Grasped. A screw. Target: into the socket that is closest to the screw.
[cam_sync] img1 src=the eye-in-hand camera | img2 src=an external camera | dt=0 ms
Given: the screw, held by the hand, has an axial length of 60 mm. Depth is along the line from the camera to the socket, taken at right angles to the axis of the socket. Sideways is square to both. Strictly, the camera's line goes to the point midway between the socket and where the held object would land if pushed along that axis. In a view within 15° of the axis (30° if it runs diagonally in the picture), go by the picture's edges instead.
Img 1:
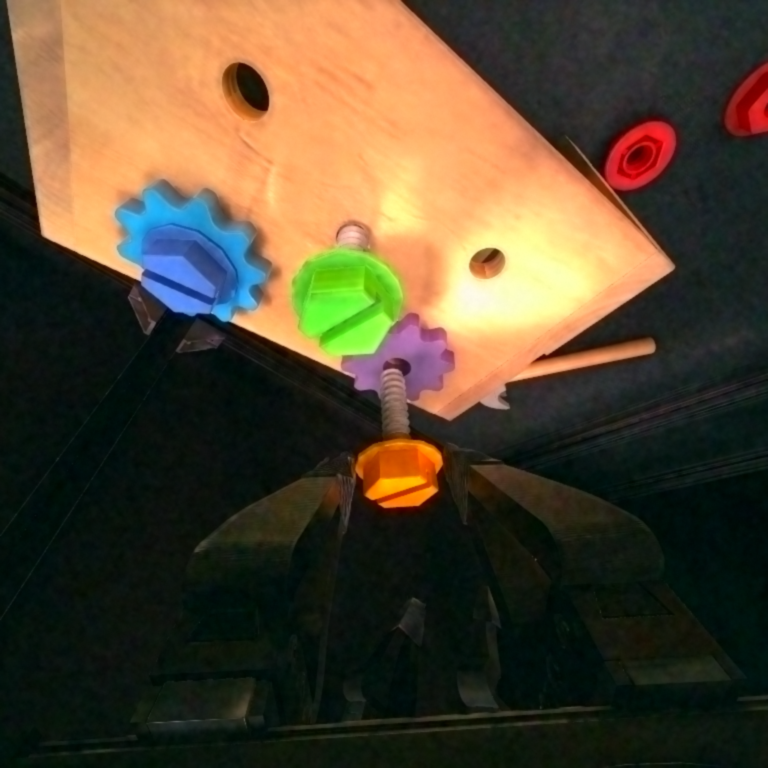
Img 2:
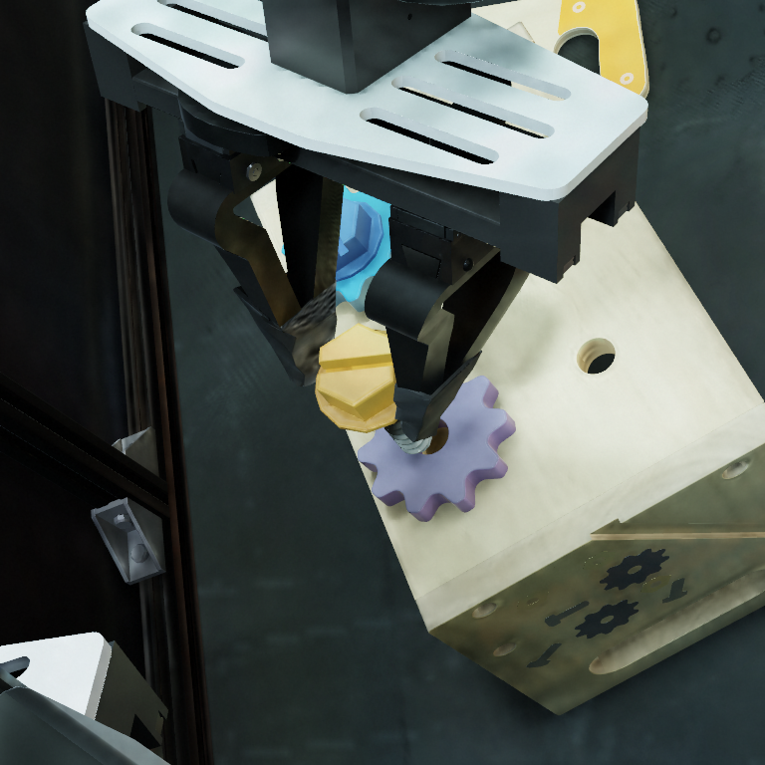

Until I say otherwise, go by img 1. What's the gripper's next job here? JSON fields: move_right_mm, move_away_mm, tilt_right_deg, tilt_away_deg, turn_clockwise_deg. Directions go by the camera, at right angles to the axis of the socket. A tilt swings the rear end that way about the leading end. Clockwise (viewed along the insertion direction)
{"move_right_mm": 2.5, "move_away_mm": -3.4, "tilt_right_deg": -6, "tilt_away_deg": 3, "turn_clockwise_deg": 0}
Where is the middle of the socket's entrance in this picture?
[396, 368]
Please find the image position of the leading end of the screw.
[391, 375]
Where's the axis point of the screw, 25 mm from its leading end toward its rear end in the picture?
[394, 417]
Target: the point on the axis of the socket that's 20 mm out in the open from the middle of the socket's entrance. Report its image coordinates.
[394, 401]
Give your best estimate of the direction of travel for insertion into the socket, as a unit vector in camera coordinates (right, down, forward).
[0.07, -0.76, 0.64]
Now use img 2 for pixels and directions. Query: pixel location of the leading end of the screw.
[416, 439]
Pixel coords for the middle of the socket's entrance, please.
[429, 435]
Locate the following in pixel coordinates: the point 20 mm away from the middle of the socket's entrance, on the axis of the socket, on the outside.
[404, 411]
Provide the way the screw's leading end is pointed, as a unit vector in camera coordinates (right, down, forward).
[0.32, 0.42, 0.85]
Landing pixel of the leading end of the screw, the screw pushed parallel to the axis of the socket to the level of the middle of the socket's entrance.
[418, 441]
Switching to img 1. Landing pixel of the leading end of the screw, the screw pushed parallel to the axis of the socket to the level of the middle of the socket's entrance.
[391, 372]
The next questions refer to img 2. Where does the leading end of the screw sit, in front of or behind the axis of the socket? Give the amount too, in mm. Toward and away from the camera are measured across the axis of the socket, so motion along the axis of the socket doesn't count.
1.7 mm behind
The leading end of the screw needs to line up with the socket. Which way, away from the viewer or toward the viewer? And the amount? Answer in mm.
1.7 mm toward
